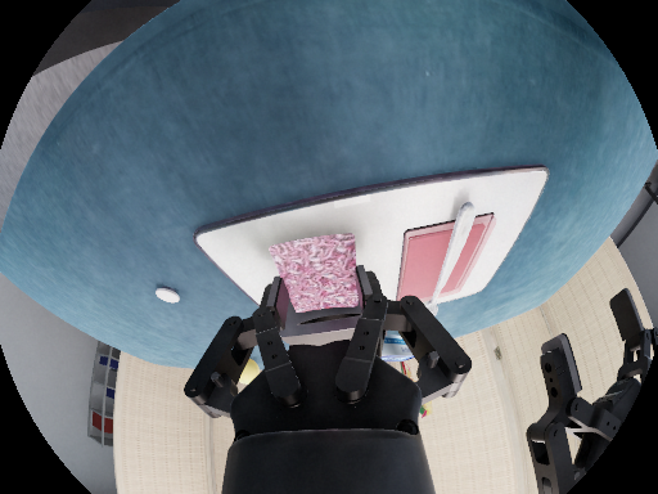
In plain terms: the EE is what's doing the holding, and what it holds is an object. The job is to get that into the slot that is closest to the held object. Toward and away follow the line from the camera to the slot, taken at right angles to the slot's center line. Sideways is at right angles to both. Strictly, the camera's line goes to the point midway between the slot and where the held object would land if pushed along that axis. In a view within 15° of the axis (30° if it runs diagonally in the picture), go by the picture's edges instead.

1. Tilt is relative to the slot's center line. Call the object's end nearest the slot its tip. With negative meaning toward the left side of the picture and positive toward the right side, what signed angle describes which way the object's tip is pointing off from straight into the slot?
-8.0°
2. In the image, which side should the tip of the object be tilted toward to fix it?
Right
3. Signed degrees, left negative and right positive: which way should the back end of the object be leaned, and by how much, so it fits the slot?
-8.0°
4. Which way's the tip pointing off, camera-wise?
Toward the camera.
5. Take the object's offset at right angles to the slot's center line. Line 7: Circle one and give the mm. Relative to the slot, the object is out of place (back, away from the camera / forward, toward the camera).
Back, away from the camera, 5 mm
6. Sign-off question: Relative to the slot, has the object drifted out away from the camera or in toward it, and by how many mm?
Out away from the camera, 5 mm
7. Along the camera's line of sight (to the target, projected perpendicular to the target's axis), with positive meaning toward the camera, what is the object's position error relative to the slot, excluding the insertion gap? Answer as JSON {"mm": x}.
{"mm": -5}
